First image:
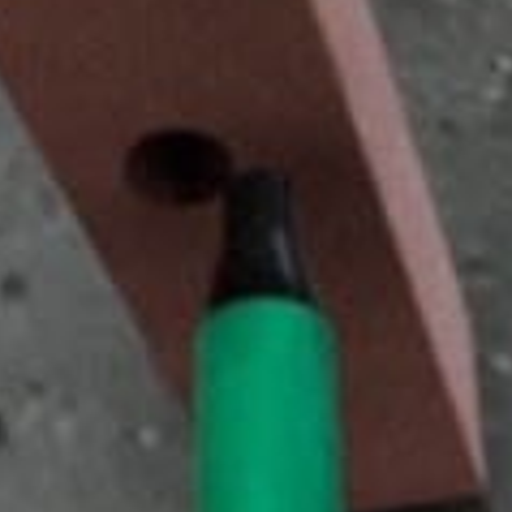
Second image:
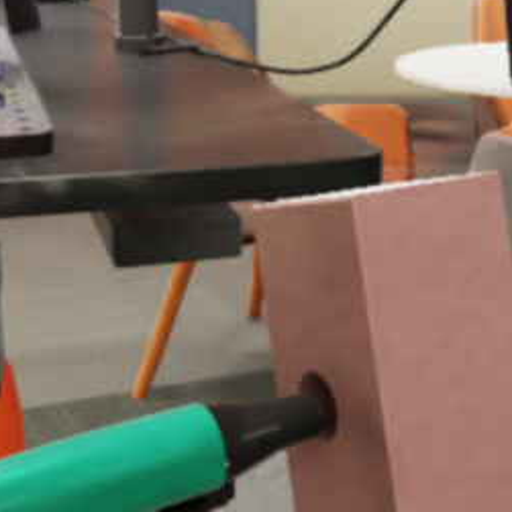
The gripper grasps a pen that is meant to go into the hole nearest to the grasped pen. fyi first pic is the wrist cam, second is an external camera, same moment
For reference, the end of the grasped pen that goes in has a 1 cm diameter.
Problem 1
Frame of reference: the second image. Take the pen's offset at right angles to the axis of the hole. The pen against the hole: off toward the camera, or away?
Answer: toward the camera
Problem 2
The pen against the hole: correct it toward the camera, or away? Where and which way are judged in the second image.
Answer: away
